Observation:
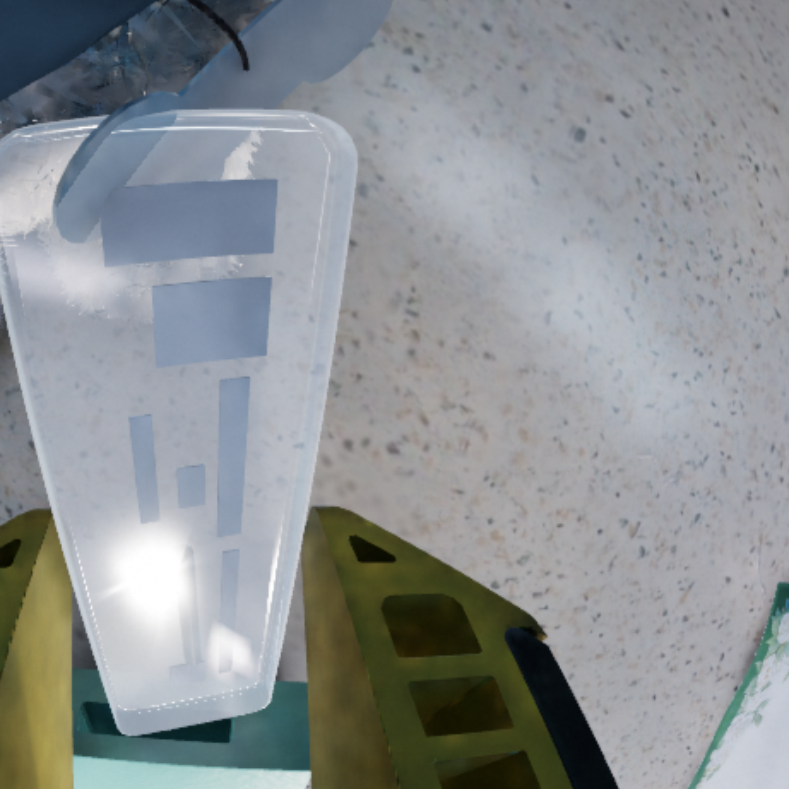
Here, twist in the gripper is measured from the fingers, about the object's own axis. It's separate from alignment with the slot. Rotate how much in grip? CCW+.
-11°
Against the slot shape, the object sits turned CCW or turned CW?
CCW
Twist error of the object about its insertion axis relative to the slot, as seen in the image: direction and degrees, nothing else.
counterclockwise 16°
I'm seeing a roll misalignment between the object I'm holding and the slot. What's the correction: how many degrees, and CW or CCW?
16° CW
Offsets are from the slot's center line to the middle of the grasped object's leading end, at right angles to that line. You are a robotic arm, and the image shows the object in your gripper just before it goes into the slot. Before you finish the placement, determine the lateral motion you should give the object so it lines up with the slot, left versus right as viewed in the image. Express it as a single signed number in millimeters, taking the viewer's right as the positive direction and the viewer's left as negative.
-10 mm
